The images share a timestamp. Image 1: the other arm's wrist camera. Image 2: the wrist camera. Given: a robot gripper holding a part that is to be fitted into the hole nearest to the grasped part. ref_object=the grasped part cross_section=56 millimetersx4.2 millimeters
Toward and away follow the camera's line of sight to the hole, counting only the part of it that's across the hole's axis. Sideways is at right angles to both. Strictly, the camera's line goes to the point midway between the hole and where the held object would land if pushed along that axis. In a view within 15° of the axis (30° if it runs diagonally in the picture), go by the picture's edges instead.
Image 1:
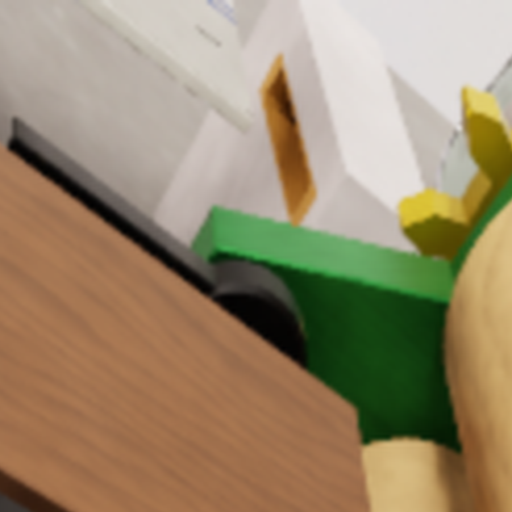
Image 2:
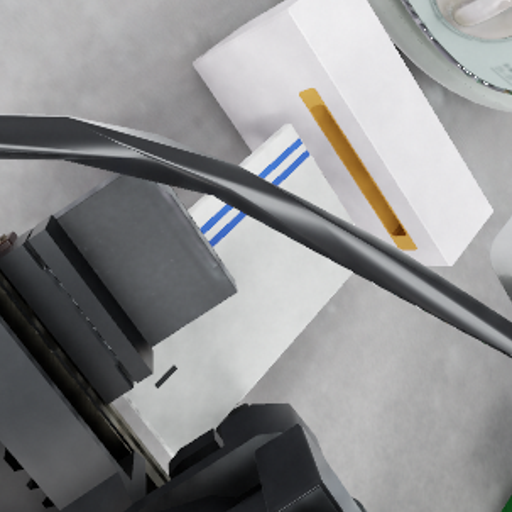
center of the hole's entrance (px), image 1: (286, 139)
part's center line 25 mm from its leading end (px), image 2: (284, 234)
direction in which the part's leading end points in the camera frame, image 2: [0.67, -0.58, 0.47]
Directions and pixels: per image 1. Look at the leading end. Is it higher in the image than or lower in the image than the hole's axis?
higher
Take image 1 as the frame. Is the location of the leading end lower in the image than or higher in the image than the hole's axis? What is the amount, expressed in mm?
higher, 5.4 mm
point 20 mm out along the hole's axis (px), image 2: (326, 205)
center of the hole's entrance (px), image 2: (358, 172)
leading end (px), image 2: (329, 188)
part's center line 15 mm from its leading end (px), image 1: (192, 28)
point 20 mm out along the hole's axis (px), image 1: (226, 89)
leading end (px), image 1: (239, 67)
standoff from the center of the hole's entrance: 17.8 mm
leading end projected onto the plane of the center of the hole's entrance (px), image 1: (293, 112)
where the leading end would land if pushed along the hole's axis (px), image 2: (358, 159)
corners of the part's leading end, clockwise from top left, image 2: (285, 125), (292, 124), (372, 249), (364, 249)
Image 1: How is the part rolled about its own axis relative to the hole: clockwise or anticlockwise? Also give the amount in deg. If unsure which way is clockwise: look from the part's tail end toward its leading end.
clockwise, 2°
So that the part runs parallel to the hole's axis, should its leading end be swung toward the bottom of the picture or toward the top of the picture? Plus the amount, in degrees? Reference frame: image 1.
down, 1°
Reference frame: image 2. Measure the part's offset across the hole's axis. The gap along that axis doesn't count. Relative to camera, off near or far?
Near
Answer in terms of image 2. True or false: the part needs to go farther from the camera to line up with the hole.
True
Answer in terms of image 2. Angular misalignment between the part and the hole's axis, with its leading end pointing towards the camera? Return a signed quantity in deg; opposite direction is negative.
1
